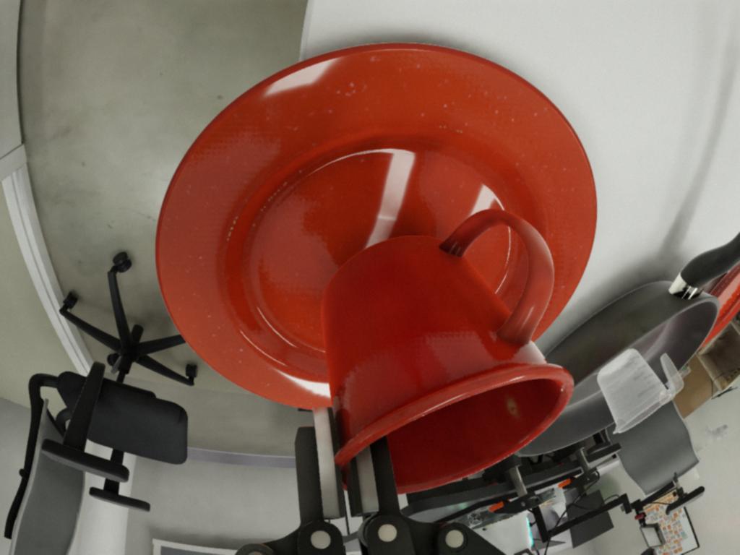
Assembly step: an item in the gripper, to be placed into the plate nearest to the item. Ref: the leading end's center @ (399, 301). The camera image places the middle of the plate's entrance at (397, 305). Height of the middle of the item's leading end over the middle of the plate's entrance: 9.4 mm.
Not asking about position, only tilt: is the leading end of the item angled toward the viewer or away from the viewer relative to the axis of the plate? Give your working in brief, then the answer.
If it were straight, the item would be seen about 47° from end-on
It's seen about 46° from end-on
Its back end leans 47 - 46 = 1° toward the viewer, so its leading end points away from the viewer
Final answer: away
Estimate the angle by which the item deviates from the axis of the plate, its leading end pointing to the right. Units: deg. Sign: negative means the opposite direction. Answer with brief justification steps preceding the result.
Leading end at (399, 301)
50 mm back along its center line: (433, 382)
If it were straight, that would be at (424, 387)
The difference has a component of 10.1 px to the right
At about 2.47 px/mm, that's 10.1 / 2.47 = 4.1 mm
Its back end leans asin(4.1 / 50) = 5° that way, so its leading end points to the left
Final answer: -5
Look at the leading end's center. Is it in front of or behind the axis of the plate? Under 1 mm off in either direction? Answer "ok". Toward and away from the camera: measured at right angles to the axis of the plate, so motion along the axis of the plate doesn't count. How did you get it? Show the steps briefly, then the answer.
Leading end at (399, 301), plate at (397, 305)
Gap along the axis ≈ 9.4 mm
Pushed straight in, it lands at (395, 288)
Its miss has a component of 16.4 px toward the viewer
Scale that way ≈ 1.29 px/mm
Offset = 16.4 / 1.29 = 12.7 mm
Final answer: in front
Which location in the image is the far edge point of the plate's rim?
(425, 400)
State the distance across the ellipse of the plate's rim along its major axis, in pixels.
434 px
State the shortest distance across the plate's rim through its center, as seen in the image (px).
346 px
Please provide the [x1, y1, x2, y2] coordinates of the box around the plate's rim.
[164, 56, 591, 410]
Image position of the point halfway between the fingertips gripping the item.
(335, 412)
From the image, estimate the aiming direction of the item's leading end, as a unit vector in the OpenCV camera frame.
[-0.22, -0.61, 0.77]
